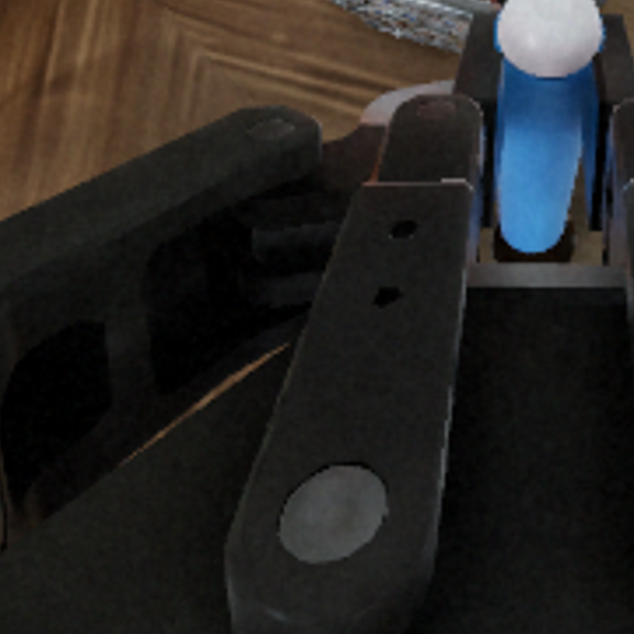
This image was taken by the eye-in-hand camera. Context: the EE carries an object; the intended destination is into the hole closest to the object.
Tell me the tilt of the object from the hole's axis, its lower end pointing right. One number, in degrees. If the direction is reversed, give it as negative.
-2
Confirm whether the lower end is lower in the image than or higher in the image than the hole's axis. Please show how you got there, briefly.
Lower end at (532, 219), hole at (532, 238)
Gap along the axis ≈ 2.3 mm
Pushed straight in, it lands at (532, 220)
Its miss has a component of 18.6 px up in the image
Scale that way ≈ 4.0 px/mm
Offset = 18.6 / 4.0 = 4.6 mm
So: Higher
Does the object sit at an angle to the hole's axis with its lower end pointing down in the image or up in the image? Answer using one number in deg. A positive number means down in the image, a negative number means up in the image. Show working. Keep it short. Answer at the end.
Lower end at (532, 219)
50 mm back along its center line: (539, 144)
If it were straight, that would be at (528, 201)
The difference has a component of 58.1 px up in the image
At about 4.93 px/mm, that's 58.1 / 4.93 = 11.8 mm
Its top leans asin(11.8 / 50) = 14° that way, so its lower end points down in the image
So: 14
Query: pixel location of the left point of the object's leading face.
(499, 219)
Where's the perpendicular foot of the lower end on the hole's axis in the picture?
(532, 238)
